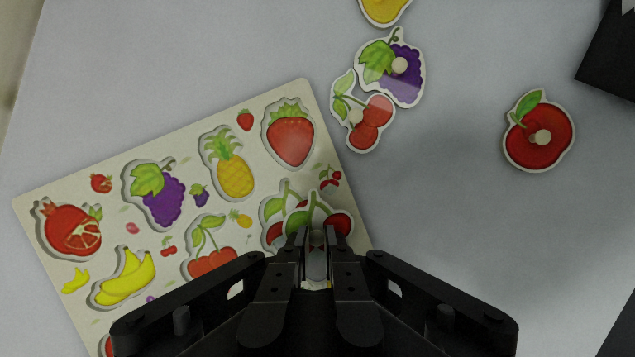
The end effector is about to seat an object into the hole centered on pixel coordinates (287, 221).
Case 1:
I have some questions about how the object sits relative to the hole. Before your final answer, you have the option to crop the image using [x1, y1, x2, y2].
[240, 150, 420, 330]
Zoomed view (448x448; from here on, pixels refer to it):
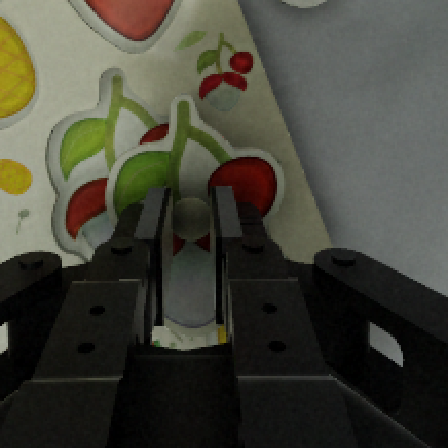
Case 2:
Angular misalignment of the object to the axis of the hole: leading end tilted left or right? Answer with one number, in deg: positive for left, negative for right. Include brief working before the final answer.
Leading end at (187, 215)
10 mm back along its center line: (186, 227)
If it were straight, that would be at (186, 227)
The difference has a component of 0.1 px right
At about 3.3 px/mm, that's 0.1 / 3.3 = 0.0 mm
Its tail end leans asin(0.0 / 10) = 0° that way
So: 0
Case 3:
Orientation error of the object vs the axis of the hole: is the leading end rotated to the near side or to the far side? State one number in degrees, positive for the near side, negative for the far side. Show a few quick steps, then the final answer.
If it were straight, the object would be seen about 20° from end-on
It's seen about 20° from end-on
Its tail end leans 20 - 20 = 0°
So: 0
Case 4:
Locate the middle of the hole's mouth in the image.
(119, 178)
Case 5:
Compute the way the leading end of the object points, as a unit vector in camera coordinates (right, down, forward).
[0.01, -0.07, 1.00]
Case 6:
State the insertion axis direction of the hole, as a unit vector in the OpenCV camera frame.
[0.02, -0.08, 1.00]
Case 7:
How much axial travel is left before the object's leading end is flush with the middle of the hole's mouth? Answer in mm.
21.8 mm
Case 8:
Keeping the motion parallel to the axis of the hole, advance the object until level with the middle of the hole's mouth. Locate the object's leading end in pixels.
(188, 193)
